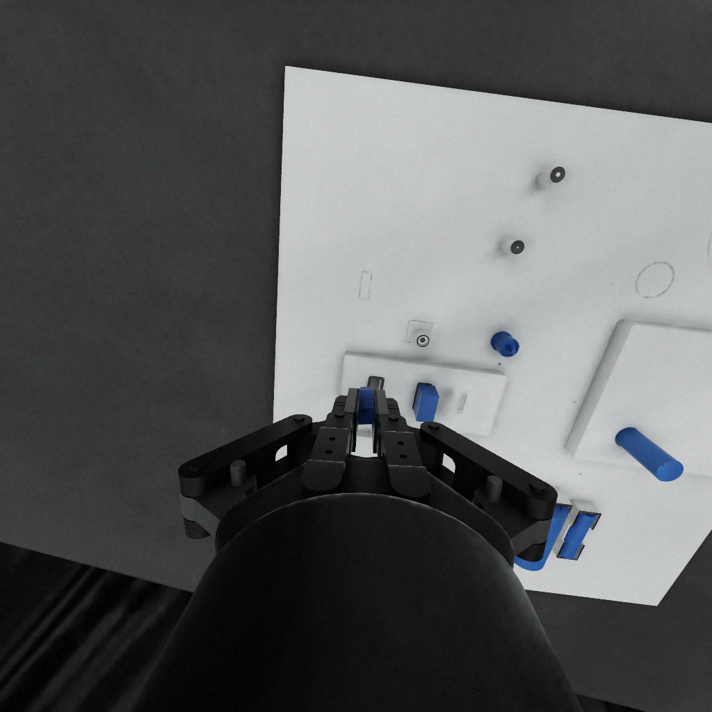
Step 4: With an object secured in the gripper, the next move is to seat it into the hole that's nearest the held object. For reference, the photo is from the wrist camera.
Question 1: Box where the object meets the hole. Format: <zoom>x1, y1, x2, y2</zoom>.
<zoom>310, 330, 420, 440</zoom>
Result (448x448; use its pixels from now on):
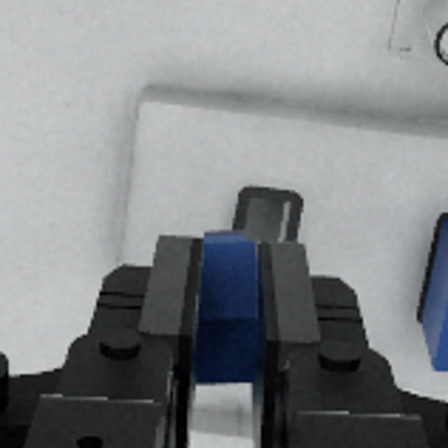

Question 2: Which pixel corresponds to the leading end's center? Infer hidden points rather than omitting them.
[227, 284]

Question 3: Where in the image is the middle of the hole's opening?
[262, 248]

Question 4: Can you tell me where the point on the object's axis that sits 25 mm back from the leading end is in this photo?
[226, 347]

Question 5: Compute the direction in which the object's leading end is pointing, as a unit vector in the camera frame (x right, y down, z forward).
[0.03, -0.22, 0.98]

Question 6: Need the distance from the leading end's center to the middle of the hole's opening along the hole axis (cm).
2.7 cm

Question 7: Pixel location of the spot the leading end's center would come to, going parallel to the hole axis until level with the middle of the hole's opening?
[229, 208]

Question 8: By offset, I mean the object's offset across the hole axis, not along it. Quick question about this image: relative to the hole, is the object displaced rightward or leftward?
It's displaced leftward.

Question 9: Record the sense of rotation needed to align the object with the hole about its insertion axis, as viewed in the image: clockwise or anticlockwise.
clockwise

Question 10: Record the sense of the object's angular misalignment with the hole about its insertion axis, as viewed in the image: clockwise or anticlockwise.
anticlockwise

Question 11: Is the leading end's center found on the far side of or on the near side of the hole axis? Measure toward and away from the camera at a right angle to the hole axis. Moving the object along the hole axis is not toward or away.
Near side

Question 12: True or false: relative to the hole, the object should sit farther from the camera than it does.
True

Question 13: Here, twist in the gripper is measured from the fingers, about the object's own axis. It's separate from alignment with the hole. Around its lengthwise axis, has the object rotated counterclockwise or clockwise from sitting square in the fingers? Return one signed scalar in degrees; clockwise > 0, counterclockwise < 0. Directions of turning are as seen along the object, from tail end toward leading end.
-6

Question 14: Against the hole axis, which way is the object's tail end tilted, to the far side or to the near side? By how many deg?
Near side, 9°

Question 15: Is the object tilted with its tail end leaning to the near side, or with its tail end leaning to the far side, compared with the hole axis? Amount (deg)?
Near side, 9°
